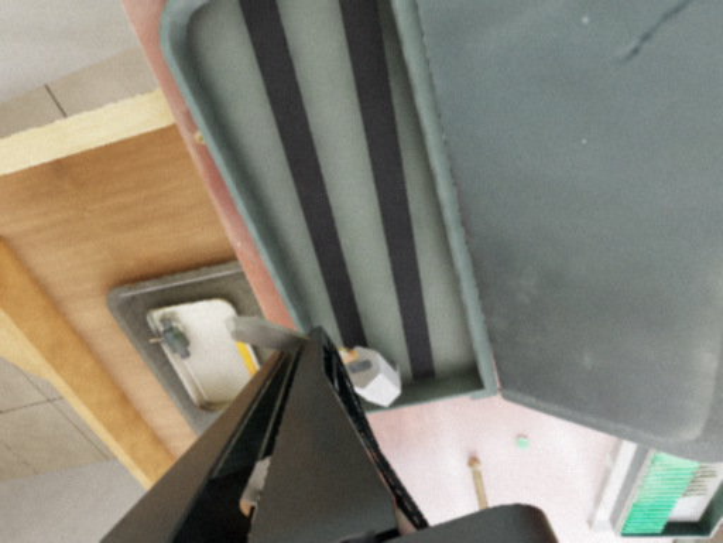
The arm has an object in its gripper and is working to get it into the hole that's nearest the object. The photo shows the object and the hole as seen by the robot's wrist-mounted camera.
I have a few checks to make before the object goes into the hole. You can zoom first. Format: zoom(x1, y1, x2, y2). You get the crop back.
zoom(290, 290, 440, 440)
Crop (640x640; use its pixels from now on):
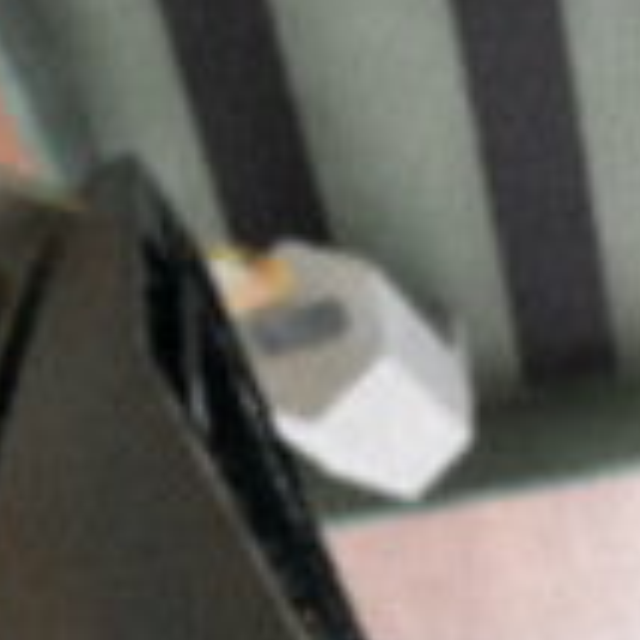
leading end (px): [247, 293]
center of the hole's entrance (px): [298, 328]
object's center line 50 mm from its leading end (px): [47, 234]
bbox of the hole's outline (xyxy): [246, 299, 350, 358]
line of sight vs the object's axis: 18°
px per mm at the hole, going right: 9.5
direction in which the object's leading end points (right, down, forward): [0.26, 0.30, 0.92]
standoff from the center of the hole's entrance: 1.3 mm
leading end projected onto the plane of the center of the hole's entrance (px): [251, 297]
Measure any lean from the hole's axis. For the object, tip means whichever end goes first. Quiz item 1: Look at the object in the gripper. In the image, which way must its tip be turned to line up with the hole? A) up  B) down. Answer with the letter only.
B
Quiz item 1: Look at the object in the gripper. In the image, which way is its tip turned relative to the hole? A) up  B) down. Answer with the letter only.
A
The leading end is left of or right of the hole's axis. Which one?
left
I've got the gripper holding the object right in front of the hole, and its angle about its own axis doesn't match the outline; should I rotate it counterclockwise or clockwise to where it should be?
Rotate it 7° clockwise.
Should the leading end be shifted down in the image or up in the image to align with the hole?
down
